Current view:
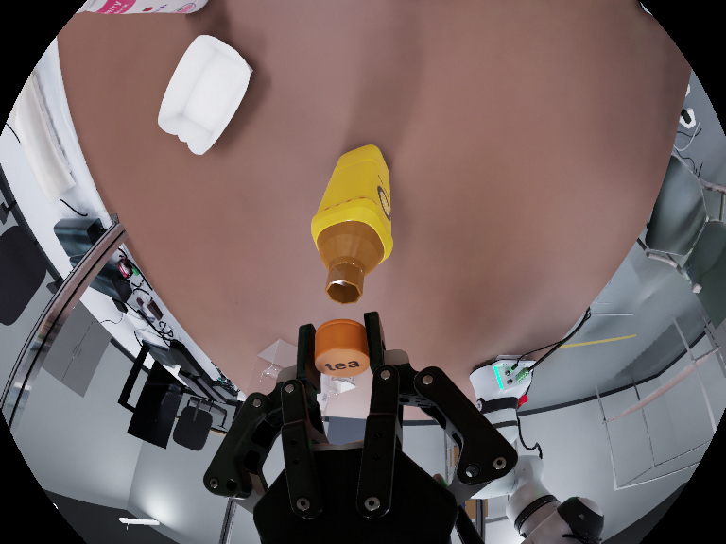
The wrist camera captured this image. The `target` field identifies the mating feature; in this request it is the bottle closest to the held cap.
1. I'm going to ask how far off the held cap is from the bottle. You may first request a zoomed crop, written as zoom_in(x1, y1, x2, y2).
zoom_in(280, 220, 440, 380)
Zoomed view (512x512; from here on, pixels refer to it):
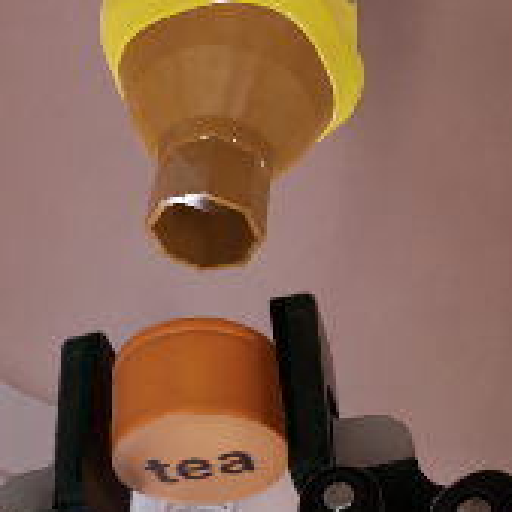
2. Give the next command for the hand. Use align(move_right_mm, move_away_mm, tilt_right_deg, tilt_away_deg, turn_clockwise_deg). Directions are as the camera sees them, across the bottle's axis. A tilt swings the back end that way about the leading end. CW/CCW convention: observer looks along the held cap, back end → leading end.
align(-2.7, 3.9, -7, 7, 0)
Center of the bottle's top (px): (204, 234)
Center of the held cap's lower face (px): (198, 368)
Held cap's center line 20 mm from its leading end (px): (201, 460)
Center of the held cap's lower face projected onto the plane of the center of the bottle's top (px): (218, 224)
